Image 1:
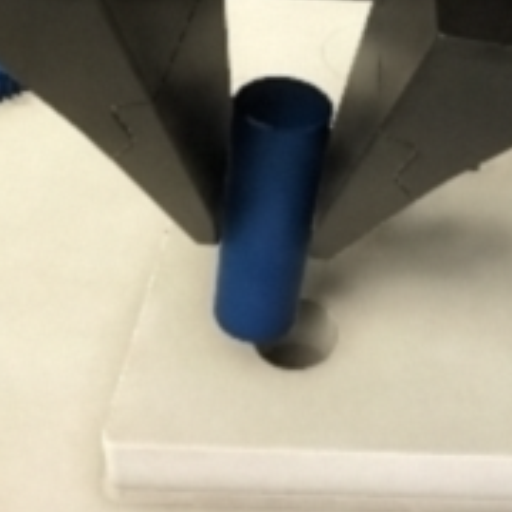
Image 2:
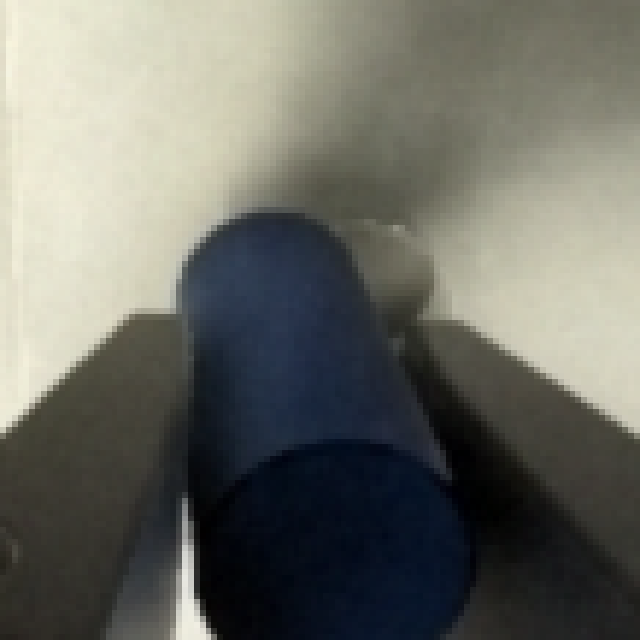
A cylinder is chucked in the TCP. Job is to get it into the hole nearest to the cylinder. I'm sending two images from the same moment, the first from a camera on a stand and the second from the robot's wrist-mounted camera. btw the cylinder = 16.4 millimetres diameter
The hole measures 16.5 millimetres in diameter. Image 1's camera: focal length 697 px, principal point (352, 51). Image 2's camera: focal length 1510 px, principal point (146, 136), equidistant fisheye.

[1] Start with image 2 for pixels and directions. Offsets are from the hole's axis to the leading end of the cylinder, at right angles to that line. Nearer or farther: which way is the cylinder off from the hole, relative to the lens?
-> Nearer
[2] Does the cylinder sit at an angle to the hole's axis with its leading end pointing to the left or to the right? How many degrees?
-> 5° left
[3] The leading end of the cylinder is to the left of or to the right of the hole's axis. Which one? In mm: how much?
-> 7.8 mm left
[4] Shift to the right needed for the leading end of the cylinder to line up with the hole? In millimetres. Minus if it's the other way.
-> 7.8
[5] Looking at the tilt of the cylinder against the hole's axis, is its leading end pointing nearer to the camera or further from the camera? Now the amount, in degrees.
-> 1° nearer
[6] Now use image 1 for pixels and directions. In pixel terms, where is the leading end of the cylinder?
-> (255, 309)
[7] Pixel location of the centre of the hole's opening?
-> (295, 331)
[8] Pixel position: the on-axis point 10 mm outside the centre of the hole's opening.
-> (297, 295)
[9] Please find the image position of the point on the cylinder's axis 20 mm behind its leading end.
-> (266, 233)
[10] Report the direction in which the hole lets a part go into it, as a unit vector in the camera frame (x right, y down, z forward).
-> [-0.07, 0.88, 0.47]
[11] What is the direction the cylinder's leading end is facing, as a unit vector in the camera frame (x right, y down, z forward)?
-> [-0.16, 0.87, 0.47]
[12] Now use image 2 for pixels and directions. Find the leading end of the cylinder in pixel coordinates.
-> (268, 300)
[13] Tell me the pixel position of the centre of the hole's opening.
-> (358, 313)
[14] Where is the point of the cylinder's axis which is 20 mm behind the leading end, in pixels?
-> (290, 386)
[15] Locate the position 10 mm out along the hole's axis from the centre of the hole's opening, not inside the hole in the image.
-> (364, 352)
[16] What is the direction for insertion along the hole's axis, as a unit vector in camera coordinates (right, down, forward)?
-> [0.09, -0.21, 0.97]
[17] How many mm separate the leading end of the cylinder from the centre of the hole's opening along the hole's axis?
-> 3.2 mm
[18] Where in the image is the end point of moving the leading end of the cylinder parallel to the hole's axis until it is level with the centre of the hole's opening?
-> (269, 289)
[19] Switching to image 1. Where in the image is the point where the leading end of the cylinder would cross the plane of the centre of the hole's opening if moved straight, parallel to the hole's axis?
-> (255, 320)
